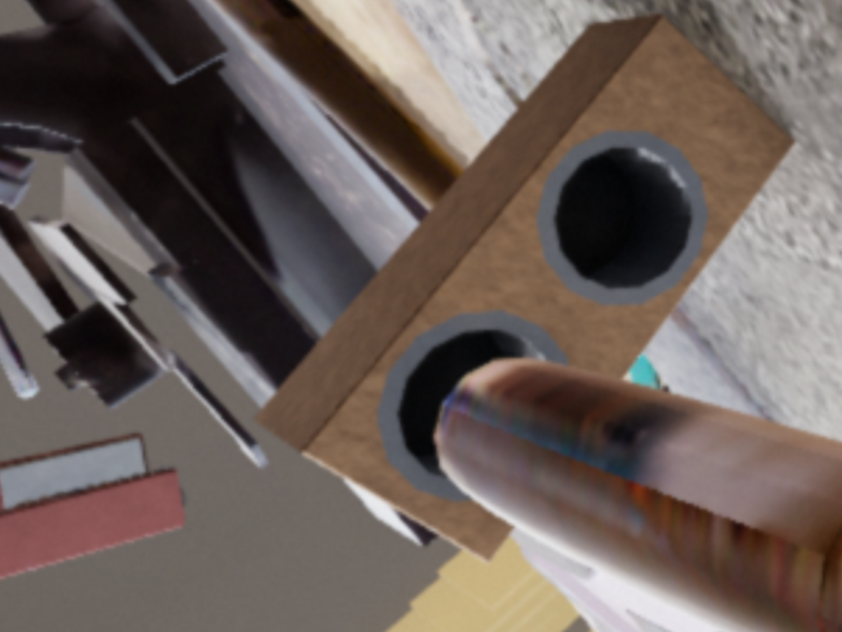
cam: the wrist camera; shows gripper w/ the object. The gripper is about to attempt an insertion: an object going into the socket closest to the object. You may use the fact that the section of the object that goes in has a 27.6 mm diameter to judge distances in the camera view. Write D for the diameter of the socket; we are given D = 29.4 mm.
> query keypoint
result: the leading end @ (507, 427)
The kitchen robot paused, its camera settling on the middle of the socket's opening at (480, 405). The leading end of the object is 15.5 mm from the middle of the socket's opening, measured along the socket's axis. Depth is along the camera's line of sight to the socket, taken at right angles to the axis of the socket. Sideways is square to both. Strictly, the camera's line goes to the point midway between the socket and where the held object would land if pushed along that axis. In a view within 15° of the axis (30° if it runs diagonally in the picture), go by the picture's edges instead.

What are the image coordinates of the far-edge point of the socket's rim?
(547, 434)

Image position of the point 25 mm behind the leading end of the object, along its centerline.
(561, 450)

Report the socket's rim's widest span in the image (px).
166

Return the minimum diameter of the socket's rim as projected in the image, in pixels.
144

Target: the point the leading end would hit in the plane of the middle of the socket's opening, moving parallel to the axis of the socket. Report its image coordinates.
(477, 413)
